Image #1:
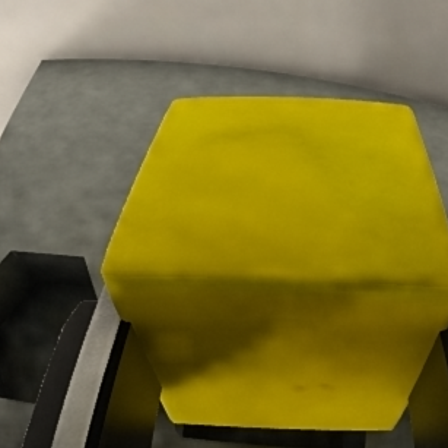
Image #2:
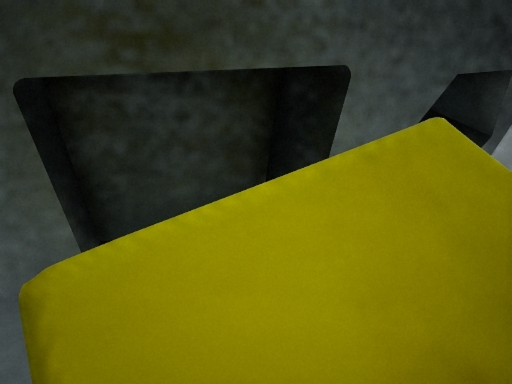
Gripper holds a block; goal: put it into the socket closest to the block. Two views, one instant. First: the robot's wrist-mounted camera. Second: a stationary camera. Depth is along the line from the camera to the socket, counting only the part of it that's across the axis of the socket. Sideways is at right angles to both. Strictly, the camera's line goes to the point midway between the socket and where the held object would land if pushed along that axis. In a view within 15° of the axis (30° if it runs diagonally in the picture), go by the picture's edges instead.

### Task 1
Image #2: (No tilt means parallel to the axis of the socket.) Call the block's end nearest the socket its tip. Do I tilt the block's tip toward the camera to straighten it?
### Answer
No.

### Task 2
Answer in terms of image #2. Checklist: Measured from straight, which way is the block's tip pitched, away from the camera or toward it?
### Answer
The tip is pitched 18.2° toward the camera.

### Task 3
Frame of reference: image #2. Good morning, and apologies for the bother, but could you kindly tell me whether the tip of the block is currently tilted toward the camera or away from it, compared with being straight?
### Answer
Toward
